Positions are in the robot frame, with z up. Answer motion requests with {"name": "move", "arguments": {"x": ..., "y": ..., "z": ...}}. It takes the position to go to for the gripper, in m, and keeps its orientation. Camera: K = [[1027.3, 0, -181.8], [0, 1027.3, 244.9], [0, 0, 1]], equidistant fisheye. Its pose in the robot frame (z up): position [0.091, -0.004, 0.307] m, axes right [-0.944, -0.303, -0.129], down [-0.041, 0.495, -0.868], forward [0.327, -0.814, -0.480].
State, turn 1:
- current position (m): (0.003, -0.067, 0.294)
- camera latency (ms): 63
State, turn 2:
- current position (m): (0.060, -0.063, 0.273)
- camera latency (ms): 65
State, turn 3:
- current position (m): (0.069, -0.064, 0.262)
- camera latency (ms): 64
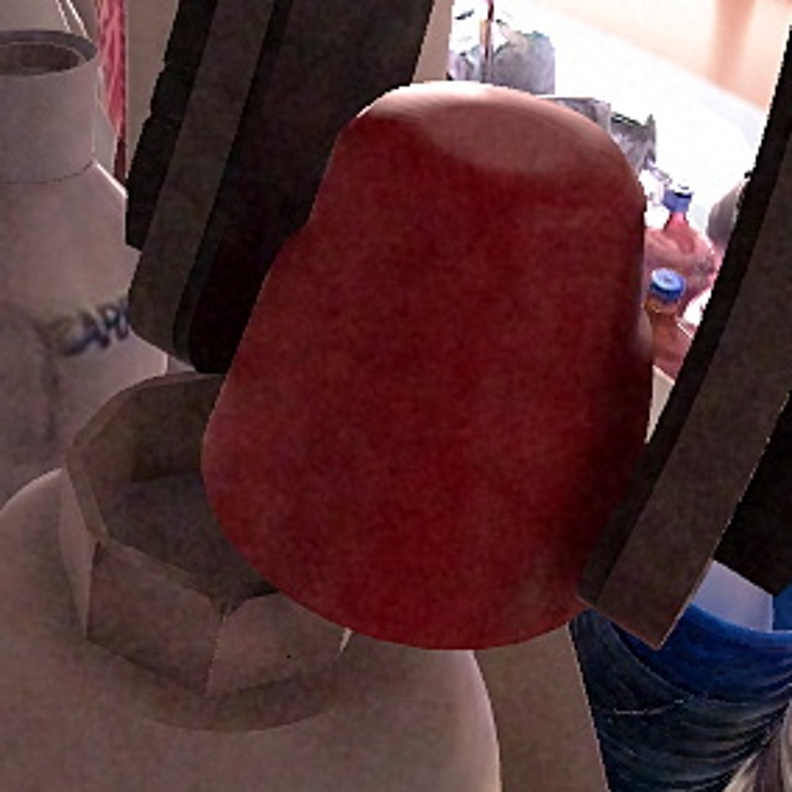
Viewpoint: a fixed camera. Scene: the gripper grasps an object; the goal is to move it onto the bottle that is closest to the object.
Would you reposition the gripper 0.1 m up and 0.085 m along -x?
{"name": "move", "arguments": {"x": -0.016, "y": -0.064, "z": 0.362}}
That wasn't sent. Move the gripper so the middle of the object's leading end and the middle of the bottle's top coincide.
{"name": "move", "arguments": {"x": 0.083, "y": -0.067, "z": 0.259}}
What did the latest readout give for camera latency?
64 ms
